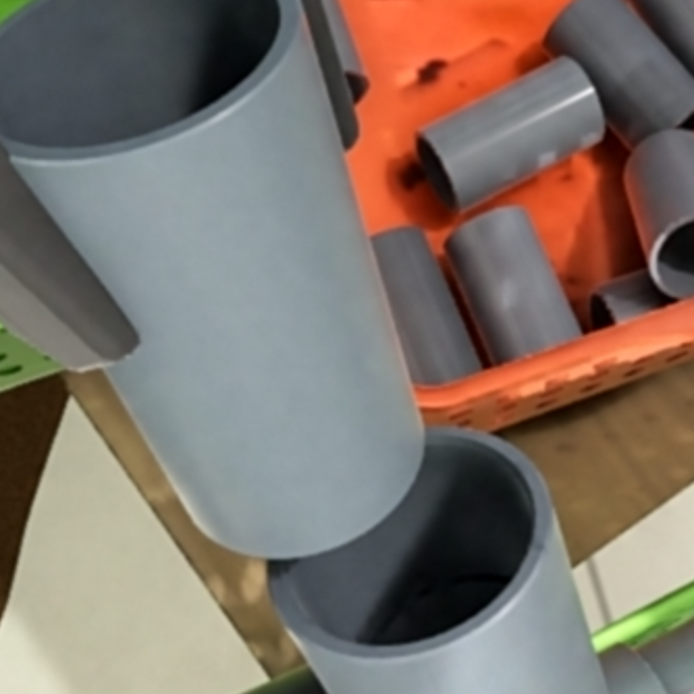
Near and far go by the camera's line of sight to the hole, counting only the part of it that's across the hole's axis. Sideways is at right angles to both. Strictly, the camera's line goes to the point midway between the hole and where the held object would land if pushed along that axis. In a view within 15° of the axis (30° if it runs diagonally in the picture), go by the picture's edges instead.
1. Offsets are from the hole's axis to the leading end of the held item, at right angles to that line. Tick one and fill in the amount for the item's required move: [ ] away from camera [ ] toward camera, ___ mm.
Toward camera, 7.8 mm
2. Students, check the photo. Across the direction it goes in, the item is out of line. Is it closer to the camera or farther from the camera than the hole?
Farther
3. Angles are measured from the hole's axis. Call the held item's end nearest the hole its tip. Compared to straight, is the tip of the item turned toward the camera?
No
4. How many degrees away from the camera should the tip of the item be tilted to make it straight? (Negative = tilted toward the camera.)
-6°
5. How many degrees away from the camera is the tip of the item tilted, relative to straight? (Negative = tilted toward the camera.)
6°
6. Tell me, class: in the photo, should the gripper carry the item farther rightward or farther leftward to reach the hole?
It should carry it farther rightward.
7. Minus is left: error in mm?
-7.2 mm
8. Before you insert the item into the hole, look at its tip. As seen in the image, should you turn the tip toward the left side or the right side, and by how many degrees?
The right side, 3 degrees
